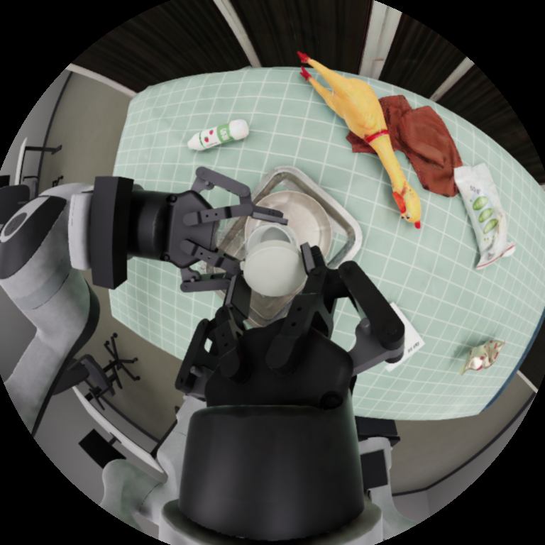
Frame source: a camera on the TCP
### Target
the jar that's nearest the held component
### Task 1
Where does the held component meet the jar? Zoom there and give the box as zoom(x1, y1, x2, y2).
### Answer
zoom(200, 210, 310, 320)
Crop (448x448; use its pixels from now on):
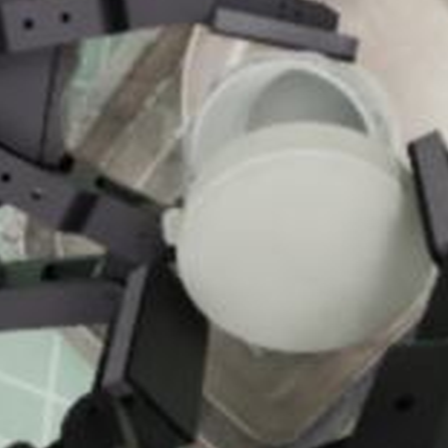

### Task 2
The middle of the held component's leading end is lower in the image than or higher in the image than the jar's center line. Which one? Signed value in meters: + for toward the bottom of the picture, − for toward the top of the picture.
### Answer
0.0135

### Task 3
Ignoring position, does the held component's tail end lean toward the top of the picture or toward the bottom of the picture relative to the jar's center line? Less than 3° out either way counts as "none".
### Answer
Down

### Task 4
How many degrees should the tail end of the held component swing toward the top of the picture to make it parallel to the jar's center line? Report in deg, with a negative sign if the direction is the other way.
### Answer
23.7

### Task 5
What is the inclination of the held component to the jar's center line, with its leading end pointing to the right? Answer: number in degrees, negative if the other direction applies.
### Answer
-12.1
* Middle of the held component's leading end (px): (295, 228)
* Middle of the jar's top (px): (282, 158)
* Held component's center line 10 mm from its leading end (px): (295, 257)
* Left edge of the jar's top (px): (188, 155)
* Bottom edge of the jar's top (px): (282, 254)
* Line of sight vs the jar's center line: 15.8°
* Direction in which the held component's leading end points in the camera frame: [0.00, -0.61, 0.79]
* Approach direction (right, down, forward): [0.23, -0.24, 0.94]
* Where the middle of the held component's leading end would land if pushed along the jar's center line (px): (308, 216)
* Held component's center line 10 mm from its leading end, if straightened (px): (284, 239)
